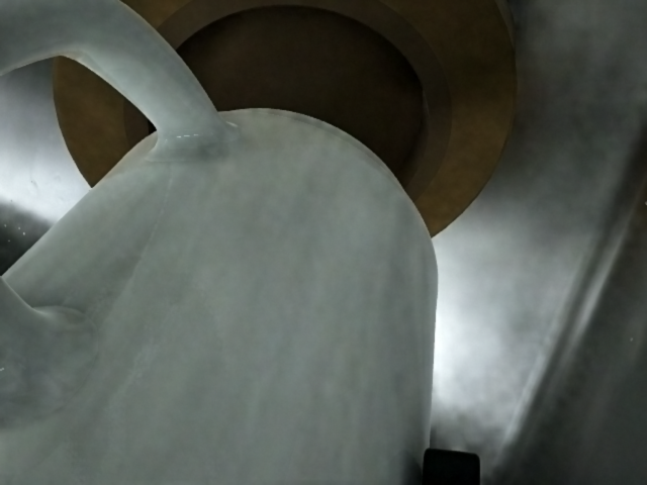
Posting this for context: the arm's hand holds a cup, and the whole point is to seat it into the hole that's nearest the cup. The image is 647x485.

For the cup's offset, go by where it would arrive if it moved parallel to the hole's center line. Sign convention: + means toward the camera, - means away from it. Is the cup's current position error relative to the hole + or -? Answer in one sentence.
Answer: The error is -.
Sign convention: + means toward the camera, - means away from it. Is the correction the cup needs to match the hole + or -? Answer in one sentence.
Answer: The correction is +.
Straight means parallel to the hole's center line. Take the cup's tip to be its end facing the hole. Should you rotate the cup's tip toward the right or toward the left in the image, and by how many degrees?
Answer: Toward the left, 15°
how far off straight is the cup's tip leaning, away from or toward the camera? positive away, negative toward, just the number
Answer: +6°
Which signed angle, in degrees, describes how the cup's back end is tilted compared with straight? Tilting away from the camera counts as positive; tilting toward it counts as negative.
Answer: -6°
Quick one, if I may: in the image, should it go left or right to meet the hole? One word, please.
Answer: right
